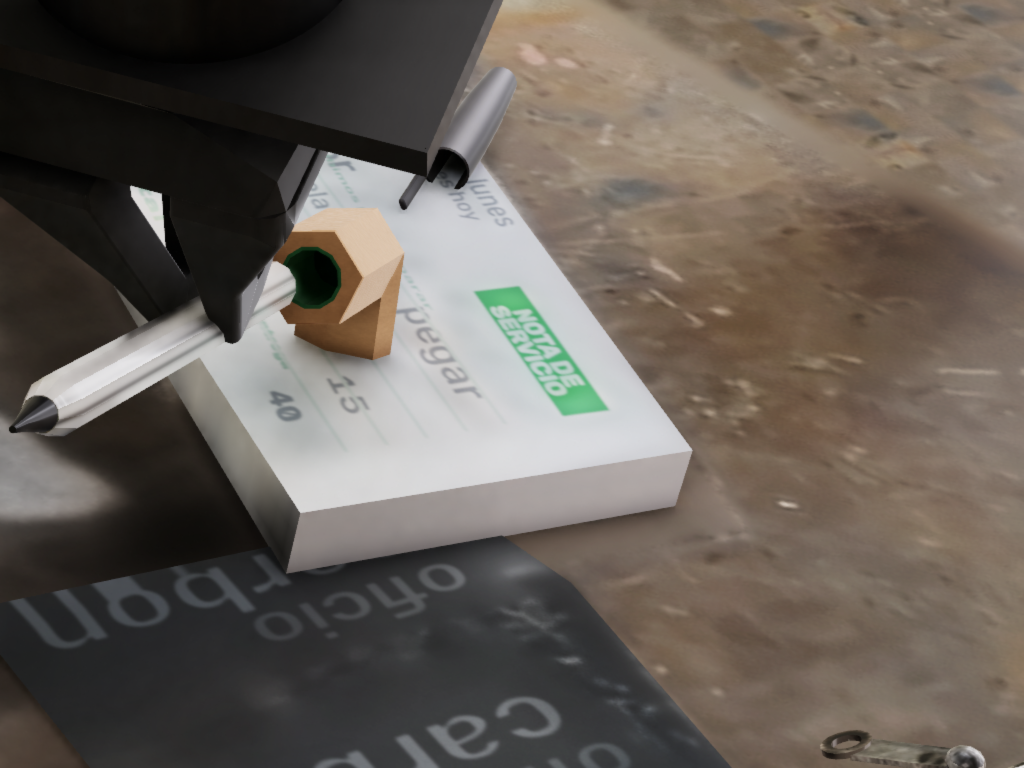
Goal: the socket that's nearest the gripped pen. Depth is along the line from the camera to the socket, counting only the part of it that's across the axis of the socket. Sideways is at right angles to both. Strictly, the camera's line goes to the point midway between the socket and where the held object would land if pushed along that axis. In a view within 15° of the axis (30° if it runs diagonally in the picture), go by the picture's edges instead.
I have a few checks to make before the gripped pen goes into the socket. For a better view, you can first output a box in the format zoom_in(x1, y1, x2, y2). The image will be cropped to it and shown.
zoom_in(200, 190, 390, 380)
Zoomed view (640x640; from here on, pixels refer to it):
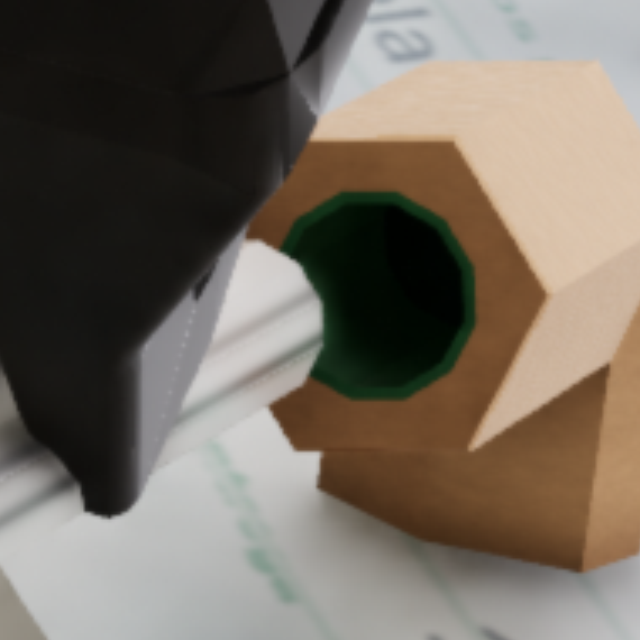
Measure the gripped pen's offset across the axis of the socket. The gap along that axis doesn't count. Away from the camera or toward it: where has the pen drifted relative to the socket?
Away from it
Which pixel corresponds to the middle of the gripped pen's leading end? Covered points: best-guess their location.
(241, 323)
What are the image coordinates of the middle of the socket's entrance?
(373, 295)
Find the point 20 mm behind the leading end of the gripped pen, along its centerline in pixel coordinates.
(148, 375)
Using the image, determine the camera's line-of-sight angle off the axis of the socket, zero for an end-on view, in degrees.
17
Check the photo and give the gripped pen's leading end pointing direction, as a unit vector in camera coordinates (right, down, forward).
[0.20, -0.17, 0.96]
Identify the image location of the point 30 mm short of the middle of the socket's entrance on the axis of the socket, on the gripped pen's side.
(237, 374)
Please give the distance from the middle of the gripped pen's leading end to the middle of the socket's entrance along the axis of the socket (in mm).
7.8
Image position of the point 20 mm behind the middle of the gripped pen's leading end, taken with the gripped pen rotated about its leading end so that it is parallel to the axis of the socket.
(147, 376)
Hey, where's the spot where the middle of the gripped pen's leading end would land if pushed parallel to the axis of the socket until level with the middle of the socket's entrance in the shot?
(276, 304)
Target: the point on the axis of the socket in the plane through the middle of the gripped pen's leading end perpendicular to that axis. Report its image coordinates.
(339, 315)
